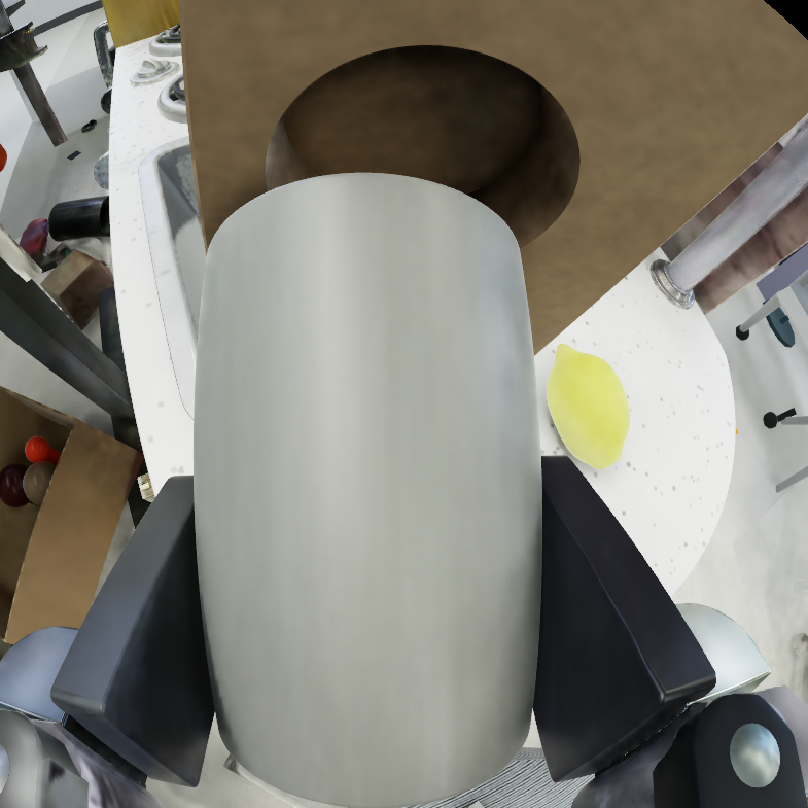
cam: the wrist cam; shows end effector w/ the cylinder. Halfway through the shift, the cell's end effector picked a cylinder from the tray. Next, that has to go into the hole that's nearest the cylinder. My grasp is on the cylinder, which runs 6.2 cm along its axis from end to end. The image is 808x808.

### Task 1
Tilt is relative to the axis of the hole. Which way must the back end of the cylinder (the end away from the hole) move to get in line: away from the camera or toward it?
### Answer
Toward it
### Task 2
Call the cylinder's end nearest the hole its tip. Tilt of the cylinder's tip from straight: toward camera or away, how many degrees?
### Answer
Toward, 11.2°
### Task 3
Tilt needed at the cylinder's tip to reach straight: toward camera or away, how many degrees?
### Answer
Away, 11.2°
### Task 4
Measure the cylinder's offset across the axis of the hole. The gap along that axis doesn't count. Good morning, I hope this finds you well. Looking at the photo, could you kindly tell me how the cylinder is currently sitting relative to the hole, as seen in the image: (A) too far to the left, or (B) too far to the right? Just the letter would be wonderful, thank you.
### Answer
A
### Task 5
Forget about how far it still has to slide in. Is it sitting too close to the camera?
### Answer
No
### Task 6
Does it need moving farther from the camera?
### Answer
No.
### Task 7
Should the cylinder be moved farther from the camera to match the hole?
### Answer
No
